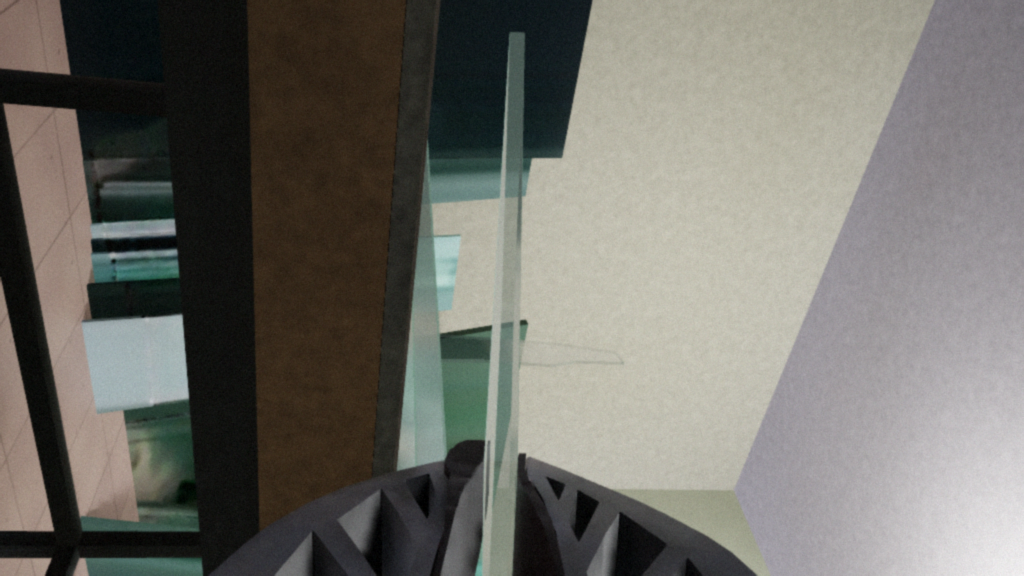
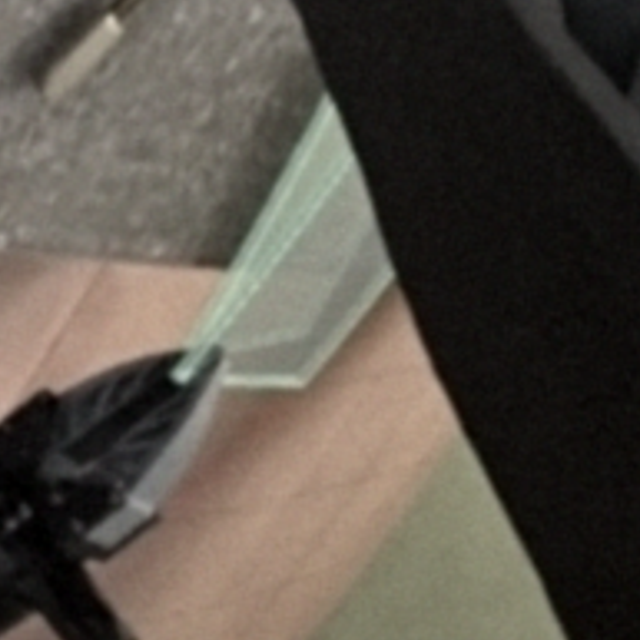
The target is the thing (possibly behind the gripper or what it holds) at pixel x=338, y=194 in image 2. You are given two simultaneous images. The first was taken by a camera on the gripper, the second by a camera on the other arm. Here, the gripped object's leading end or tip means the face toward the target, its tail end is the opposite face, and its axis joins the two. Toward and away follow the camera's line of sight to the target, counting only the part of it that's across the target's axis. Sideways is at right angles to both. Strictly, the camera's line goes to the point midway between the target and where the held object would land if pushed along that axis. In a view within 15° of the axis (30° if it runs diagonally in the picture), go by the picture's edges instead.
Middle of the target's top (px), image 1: (413,345)
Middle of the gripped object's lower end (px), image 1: (496,346)
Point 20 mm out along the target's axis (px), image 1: (498,348)
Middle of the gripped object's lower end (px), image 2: (351,234)
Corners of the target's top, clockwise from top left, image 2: (375,16), (473,30), (302,341), (186,360)
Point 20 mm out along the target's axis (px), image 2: (376,218)
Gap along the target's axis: 17.6 mm
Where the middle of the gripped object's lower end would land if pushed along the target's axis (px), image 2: (318,212)
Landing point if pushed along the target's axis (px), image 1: (416,342)

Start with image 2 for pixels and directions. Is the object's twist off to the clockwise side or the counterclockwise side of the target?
clockwise

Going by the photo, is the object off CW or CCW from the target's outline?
It's off 3° CW.

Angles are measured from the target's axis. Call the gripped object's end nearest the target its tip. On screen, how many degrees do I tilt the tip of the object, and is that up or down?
9°, down

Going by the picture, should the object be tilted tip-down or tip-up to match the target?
tip-down

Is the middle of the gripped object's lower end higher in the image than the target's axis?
No

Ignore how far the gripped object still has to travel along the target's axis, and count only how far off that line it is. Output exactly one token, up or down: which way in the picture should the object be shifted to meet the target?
up

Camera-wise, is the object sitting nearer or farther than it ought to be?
nearer

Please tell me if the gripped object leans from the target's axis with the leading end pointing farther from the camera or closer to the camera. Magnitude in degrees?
Farther, 5°

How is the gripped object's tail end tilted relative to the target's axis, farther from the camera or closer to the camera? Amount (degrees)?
Closer, 5°

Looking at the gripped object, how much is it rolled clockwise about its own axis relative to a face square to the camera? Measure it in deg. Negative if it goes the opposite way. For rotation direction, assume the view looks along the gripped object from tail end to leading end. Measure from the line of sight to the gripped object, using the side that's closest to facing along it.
-19
